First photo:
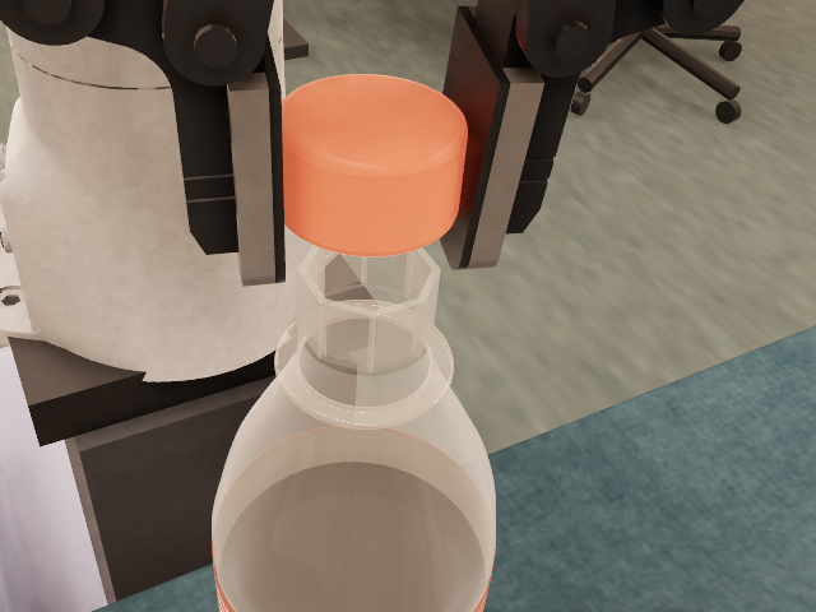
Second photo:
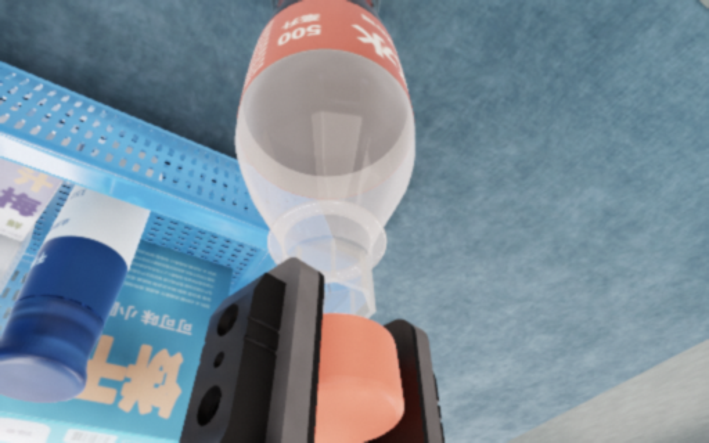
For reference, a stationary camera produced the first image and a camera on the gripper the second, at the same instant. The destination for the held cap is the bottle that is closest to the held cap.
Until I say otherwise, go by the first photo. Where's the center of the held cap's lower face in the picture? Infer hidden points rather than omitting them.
(366, 207)
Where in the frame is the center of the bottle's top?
(369, 269)
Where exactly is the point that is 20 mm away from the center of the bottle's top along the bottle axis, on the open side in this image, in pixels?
(376, 168)
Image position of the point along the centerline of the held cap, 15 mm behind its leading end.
(370, 123)
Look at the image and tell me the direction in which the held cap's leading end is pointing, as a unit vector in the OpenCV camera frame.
[-0.07, 0.77, 0.64]
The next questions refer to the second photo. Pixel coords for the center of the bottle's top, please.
(327, 309)
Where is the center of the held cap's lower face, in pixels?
(330, 348)
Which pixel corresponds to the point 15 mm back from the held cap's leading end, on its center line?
(332, 412)
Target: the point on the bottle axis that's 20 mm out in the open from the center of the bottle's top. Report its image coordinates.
(328, 386)
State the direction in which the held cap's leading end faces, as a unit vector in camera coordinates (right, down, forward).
[-0.07, -0.69, 0.72]
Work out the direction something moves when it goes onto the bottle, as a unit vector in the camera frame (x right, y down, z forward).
[-0.05, -0.70, 0.71]
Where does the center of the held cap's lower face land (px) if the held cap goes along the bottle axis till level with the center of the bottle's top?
(329, 305)
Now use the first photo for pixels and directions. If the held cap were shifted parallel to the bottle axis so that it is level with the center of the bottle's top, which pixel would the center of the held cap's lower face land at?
(363, 263)
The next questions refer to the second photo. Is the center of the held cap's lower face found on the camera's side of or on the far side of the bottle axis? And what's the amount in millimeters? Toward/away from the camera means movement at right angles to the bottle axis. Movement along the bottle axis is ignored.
camera's side, 2 mm
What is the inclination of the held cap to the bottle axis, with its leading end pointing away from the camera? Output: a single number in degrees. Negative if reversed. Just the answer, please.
1
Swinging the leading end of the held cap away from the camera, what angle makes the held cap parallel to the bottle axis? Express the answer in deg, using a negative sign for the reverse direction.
-1
